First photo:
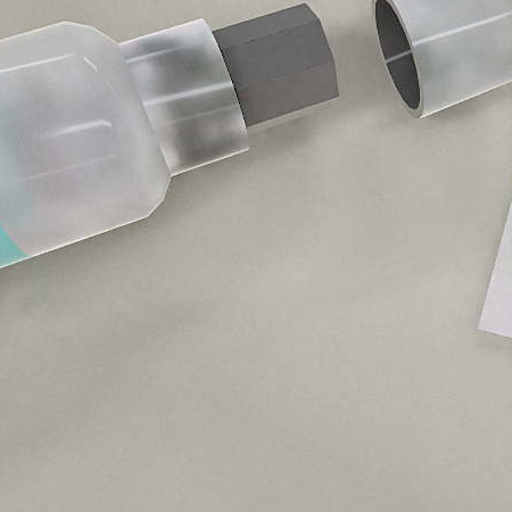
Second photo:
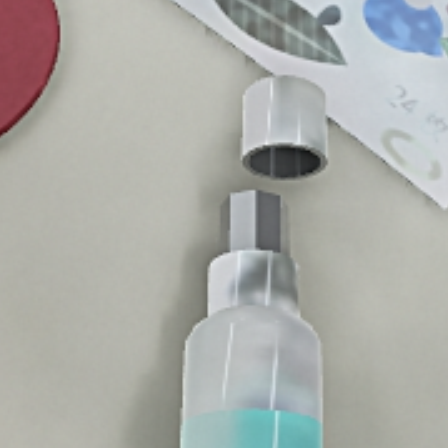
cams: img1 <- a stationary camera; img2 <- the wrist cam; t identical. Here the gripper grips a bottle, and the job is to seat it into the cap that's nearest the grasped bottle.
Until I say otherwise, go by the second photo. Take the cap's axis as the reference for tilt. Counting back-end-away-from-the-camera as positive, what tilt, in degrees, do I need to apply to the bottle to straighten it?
7 degrees

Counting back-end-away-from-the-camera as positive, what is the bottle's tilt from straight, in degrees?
-7 degrees

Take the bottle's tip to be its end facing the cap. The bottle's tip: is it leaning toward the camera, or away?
away

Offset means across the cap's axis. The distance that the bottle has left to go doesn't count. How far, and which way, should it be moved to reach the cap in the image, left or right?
8.7 mm right

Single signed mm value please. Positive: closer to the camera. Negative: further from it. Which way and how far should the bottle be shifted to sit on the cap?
2.7
